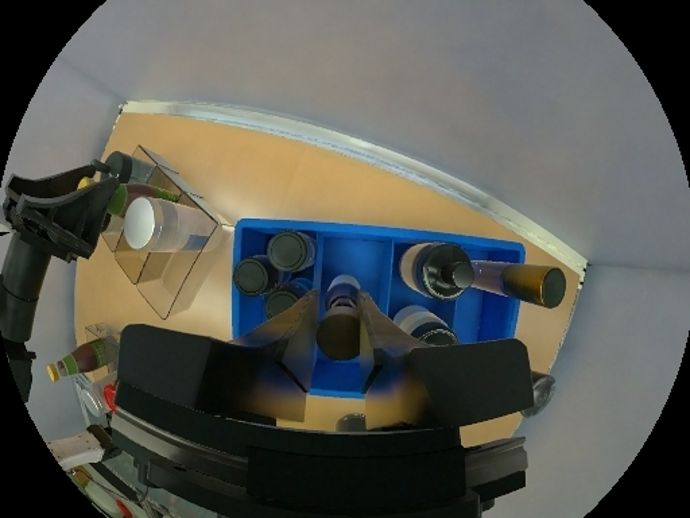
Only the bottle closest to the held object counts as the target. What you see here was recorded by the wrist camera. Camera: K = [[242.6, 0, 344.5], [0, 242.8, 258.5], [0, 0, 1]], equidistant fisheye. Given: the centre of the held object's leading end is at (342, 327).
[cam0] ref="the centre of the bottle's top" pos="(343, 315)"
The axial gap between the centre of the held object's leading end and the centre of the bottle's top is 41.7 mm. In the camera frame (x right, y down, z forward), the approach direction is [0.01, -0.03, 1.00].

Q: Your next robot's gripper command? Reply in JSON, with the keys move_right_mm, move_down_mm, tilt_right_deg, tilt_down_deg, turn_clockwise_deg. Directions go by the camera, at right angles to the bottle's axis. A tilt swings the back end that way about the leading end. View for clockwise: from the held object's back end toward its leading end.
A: {"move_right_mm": -0.1, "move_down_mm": 3.3, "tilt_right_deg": 1, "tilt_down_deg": 0, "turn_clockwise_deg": 0}

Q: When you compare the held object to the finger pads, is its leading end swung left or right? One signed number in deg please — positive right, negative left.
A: -1.2

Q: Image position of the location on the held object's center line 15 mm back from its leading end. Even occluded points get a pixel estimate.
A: (341, 336)

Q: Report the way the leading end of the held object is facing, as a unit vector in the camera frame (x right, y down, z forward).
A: [0.02, -0.03, 1.00]

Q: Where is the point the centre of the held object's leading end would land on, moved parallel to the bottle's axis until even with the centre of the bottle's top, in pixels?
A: (343, 311)
